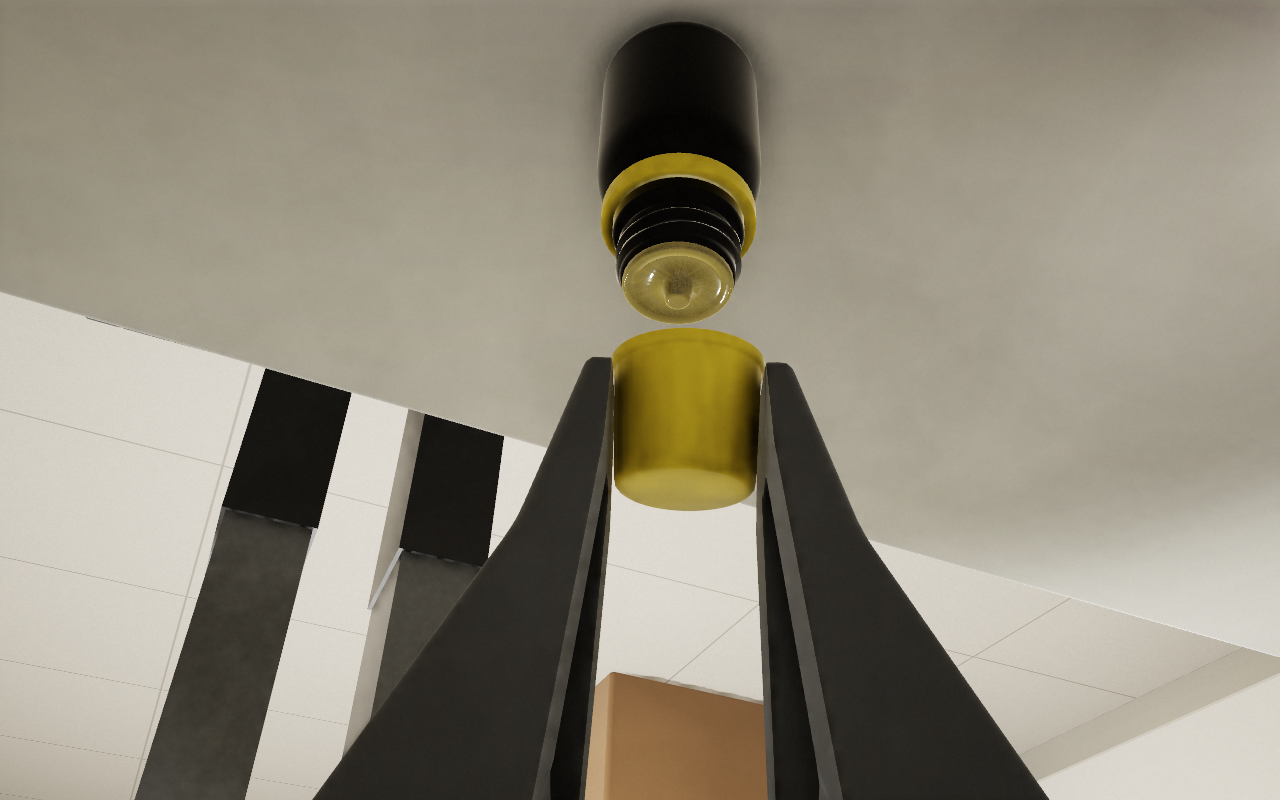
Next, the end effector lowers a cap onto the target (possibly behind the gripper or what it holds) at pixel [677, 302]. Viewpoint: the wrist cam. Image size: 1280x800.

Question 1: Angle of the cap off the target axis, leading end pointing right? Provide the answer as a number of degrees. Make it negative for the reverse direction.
1.1

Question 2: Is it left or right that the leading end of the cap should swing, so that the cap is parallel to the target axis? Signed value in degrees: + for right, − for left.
-1.1

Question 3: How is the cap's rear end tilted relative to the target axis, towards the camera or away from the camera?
Away

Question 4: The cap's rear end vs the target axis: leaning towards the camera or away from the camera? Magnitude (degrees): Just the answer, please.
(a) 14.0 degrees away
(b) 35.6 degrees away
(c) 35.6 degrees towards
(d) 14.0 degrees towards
a

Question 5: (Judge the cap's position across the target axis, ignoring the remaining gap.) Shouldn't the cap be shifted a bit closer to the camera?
Yes

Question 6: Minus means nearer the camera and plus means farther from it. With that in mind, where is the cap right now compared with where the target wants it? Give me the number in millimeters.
+8.2 mm

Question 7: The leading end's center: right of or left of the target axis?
Right

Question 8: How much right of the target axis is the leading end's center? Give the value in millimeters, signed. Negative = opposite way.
1.5
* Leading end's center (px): (687, 363)
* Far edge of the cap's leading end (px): (687, 395)
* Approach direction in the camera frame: [0.03, -0.78, 0.62]
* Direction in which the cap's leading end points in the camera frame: [0.04, -0.91, 0.41]
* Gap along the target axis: 4.1 mm
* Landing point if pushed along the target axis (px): (687, 341)
